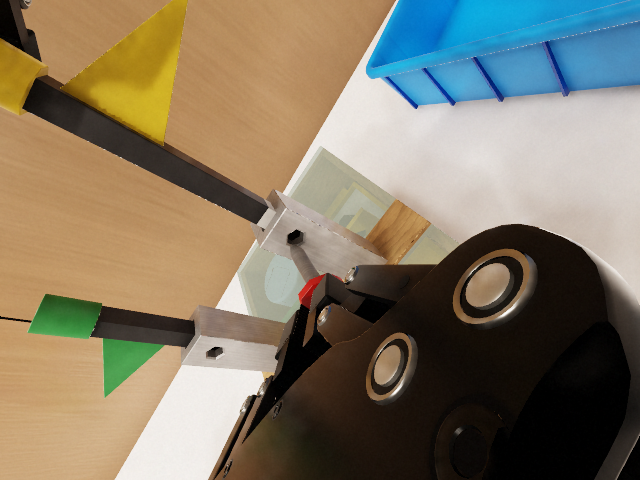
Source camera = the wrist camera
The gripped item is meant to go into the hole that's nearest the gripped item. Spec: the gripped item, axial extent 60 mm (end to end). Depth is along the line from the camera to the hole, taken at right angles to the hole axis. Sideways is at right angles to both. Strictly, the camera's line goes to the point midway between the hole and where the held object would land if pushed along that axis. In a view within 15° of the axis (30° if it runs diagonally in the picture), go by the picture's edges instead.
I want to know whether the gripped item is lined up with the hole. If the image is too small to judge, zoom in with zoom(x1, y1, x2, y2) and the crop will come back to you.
zoom(230, 200, 330, 300)
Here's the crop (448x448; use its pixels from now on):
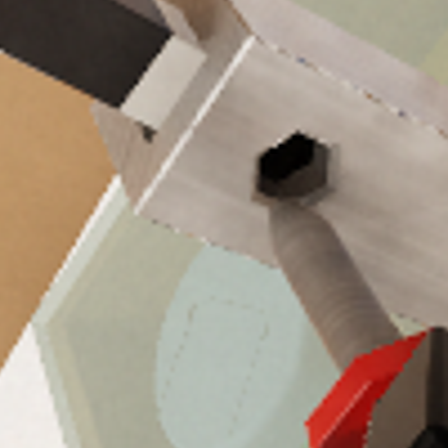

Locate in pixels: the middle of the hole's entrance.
(296, 173)

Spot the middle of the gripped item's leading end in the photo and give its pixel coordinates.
(284, 210)

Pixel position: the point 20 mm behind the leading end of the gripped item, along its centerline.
(368, 350)

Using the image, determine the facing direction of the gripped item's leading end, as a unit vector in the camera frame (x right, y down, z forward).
[-0.41, -0.56, 0.72]

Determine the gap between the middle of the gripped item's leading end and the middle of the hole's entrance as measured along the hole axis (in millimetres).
1.9 mm

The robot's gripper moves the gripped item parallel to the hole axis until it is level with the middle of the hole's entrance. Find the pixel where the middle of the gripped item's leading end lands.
(278, 200)

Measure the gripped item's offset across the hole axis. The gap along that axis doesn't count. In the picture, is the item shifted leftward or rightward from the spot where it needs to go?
It's shifted leftward.

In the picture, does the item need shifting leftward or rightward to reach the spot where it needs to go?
It needs shifting rightward.

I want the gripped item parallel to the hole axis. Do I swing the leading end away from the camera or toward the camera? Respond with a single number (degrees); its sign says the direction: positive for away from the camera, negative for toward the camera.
4

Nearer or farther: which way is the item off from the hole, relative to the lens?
Farther

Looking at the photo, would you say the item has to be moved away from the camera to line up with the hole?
No
